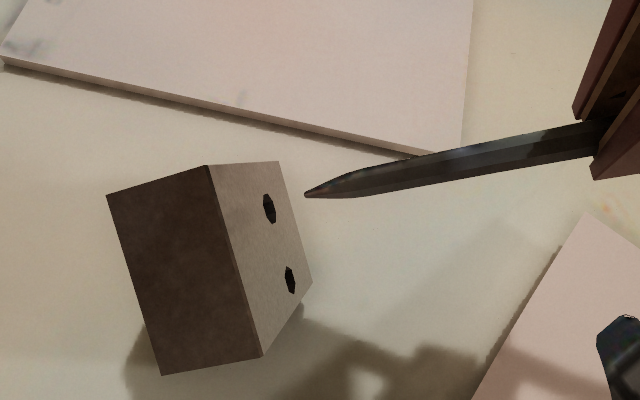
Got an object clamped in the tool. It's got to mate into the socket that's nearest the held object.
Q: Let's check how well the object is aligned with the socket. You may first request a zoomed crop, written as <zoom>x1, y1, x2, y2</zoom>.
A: <zoom>190, 80, 380, 270</zoom>
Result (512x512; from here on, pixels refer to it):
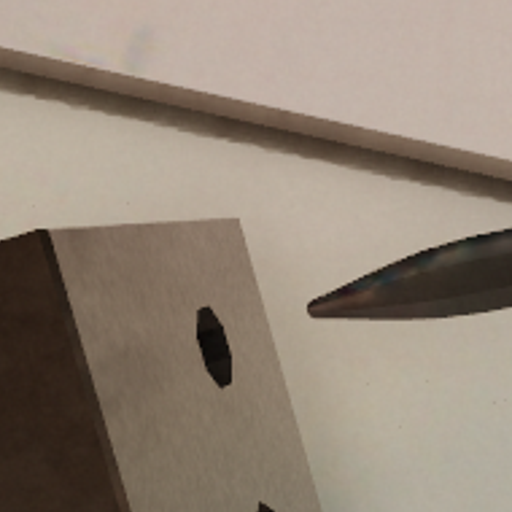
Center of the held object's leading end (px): (308, 310)
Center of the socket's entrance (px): (214, 347)
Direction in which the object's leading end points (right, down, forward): [-0.90, 0.19, 0.39]
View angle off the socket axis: 71°
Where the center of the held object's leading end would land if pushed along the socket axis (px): (204, 338)
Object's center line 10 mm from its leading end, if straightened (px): (402, 285)

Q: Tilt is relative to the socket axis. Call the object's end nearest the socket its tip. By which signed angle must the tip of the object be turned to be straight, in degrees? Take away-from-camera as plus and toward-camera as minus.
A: -10°

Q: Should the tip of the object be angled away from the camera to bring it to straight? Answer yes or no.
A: no

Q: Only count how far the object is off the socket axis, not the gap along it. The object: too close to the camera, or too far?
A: Too close

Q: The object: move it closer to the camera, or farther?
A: Farther

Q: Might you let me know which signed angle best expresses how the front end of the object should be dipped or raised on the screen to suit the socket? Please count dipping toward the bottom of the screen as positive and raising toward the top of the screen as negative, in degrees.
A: +3°

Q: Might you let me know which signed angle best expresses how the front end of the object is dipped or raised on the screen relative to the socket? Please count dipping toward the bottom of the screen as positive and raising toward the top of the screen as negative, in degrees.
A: -3°
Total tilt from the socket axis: 11°
